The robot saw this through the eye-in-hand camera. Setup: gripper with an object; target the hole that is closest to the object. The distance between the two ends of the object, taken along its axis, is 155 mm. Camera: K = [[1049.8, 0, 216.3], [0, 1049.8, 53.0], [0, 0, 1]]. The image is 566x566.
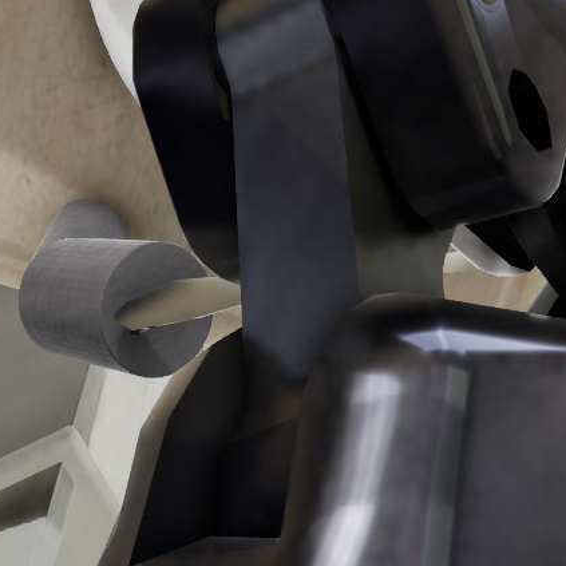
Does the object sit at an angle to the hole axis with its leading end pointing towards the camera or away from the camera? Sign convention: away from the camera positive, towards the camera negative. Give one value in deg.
-1
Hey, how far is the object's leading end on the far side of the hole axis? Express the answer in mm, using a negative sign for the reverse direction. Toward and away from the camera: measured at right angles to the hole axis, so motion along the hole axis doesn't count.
-12.2
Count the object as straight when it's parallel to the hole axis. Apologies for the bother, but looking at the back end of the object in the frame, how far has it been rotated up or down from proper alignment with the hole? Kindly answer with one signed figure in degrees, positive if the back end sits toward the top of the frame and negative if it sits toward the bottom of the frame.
+9°
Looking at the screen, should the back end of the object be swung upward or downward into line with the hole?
downward
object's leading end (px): x=123, y=309
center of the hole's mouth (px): x=159, y=309
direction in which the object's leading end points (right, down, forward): [-0.60, 0.26, 0.76]
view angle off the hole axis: 31 deg
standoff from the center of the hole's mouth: 3.4 mm
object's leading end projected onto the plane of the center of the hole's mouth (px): x=116, y=308
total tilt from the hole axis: 9 deg
